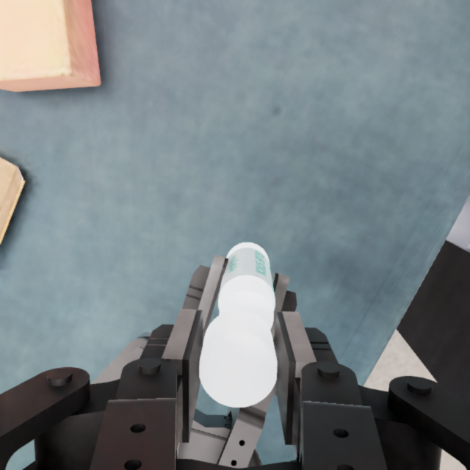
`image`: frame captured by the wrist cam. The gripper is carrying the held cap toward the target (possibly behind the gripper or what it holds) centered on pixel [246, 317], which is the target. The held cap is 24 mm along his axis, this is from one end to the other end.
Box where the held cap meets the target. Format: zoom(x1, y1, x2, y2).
zoom(170, 250, 320, 400)
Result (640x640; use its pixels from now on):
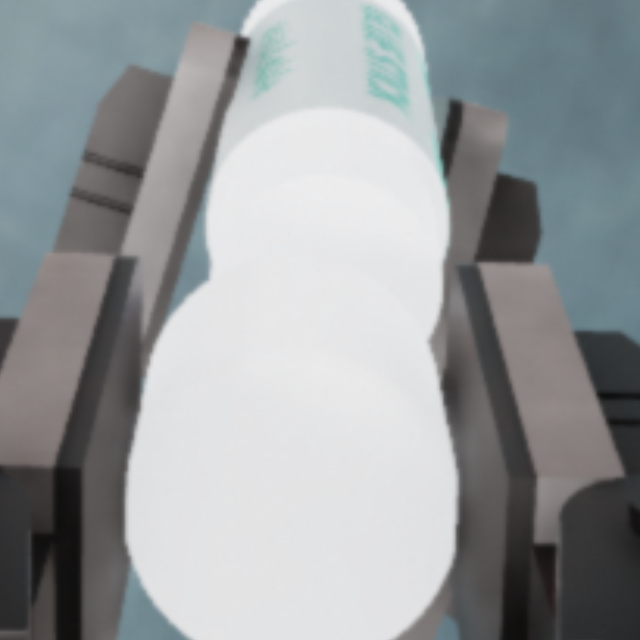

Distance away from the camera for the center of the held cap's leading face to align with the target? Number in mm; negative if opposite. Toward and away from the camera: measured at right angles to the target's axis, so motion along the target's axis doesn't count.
-3.8

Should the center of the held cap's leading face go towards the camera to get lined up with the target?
yes

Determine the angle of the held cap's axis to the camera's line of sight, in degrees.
19°

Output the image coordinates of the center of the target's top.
(326, 288)

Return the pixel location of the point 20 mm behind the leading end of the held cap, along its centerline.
(291, 493)

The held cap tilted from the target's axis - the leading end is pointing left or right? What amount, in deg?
left, 1°

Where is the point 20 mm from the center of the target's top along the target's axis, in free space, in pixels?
(325, 380)

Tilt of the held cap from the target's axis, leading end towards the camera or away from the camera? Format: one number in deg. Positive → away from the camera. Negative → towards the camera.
4

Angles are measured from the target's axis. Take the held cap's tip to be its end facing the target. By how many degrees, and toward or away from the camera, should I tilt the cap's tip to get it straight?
4 degrees, toward the camera.

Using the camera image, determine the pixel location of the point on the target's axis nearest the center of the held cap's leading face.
(325, 353)

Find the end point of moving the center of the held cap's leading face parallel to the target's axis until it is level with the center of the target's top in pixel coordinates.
(295, 328)

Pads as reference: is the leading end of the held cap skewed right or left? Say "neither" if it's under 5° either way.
neither

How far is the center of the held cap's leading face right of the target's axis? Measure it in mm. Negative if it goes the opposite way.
-2.6

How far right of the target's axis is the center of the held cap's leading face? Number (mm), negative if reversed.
-2.6

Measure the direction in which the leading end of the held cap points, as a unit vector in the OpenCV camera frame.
[0.01, -0.13, 0.99]

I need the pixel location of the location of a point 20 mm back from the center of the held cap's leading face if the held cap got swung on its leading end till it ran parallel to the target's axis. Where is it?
(286, 511)

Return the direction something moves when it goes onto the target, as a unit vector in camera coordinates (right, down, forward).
[0.03, -0.19, 0.98]

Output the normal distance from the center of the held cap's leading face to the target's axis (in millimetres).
4.6 mm
